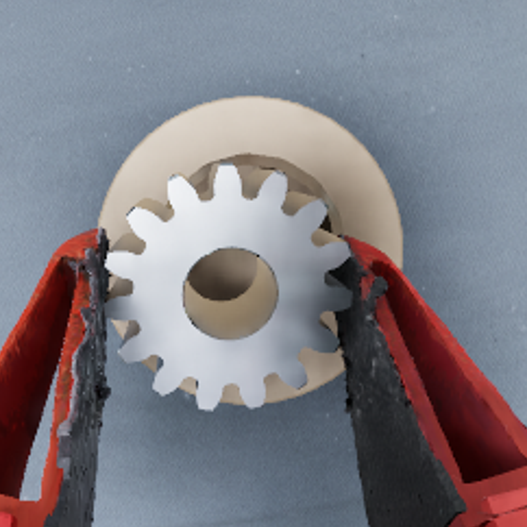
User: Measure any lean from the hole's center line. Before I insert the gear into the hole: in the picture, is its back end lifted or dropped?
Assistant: Dropped
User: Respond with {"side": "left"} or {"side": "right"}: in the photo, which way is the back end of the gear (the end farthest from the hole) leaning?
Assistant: {"side": "right"}
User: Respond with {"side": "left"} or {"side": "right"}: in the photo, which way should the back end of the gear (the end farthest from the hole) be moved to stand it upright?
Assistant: {"side": "left"}
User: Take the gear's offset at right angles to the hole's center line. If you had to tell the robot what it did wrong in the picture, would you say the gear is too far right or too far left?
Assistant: I'd say it's too far left.
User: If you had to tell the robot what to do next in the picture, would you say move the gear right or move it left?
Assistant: I'd say move it right.
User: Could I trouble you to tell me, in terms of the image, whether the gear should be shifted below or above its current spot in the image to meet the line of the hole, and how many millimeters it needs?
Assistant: Above, 3.5 mm
